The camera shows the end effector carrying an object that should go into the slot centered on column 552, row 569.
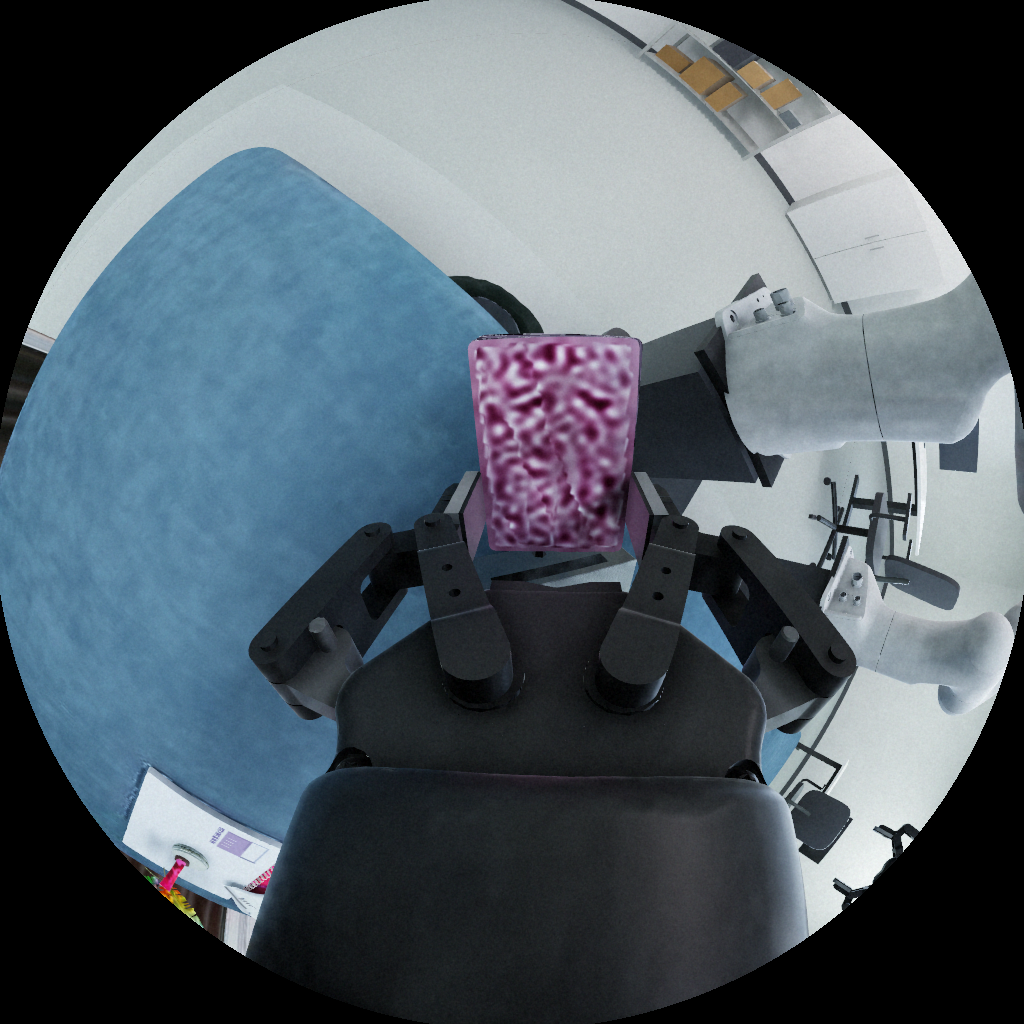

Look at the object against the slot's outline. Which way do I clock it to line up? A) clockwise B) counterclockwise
B
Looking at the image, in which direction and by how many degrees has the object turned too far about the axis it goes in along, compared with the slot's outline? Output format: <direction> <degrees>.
clockwise 28
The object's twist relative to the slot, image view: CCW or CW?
CW
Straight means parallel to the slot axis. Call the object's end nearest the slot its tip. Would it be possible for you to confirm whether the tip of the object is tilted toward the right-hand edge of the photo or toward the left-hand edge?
It is tilted toward the right-hand edge.
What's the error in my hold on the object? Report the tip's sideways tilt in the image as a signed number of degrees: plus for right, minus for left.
3°
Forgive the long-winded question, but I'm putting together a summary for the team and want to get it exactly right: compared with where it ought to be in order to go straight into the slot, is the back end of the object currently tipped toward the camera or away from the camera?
Toward
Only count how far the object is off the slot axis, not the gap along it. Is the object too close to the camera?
Yes.
